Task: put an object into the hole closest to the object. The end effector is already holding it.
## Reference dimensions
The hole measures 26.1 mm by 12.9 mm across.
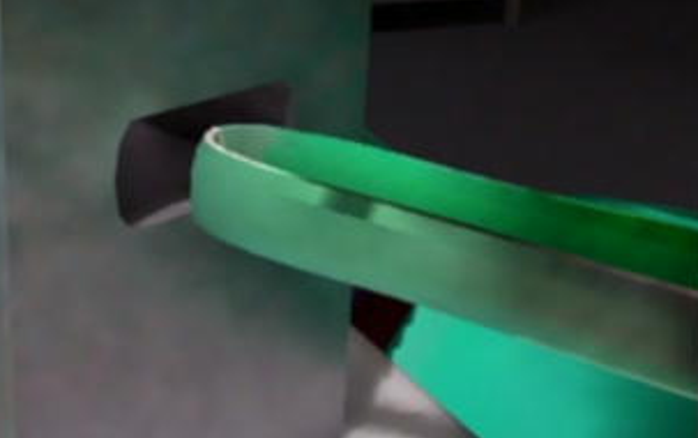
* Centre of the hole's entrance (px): (211, 152)
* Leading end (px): (201, 164)
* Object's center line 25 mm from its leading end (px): (410, 224)
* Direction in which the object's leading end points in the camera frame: [-0.94, -0.24, 0.24]
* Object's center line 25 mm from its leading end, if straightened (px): (378, 238)
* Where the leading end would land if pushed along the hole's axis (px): (186, 158)
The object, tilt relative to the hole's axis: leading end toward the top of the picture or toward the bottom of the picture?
Down
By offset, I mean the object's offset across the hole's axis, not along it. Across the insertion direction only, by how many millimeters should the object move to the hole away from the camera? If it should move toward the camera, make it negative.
+3.1 mm
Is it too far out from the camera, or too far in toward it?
Too far in toward the camera, 3.1 mm.
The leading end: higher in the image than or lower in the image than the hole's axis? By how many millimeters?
Lower, 1.7 mm
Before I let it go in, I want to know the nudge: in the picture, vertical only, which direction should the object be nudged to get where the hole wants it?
Up
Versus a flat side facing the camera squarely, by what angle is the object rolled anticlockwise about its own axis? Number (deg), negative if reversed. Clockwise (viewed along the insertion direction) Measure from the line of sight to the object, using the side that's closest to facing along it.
19.9
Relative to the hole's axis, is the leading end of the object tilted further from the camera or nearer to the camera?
Nearer
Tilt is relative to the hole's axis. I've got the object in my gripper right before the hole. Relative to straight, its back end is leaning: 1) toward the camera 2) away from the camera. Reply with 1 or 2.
2
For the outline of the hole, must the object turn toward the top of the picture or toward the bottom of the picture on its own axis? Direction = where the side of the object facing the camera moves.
Down
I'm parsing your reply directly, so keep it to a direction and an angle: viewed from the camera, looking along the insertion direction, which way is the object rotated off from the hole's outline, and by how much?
clockwise 7.7°
